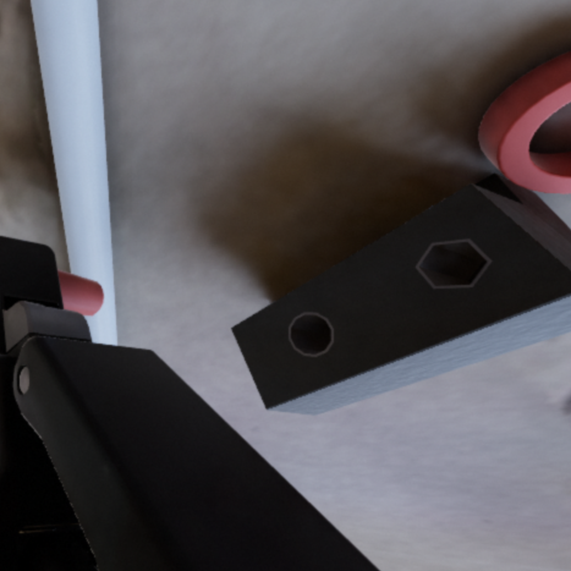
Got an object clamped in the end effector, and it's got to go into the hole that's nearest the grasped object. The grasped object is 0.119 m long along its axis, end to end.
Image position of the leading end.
(97, 300)
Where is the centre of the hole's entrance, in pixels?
(310, 334)
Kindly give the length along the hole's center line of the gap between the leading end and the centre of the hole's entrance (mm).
115.1 mm
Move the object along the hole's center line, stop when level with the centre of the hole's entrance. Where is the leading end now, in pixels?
(336, 344)
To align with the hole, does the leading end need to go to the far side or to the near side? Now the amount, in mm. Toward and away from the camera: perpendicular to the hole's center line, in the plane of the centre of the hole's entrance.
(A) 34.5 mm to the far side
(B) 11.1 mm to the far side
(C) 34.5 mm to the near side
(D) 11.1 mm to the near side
B
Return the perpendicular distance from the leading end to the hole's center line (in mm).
11.4 mm
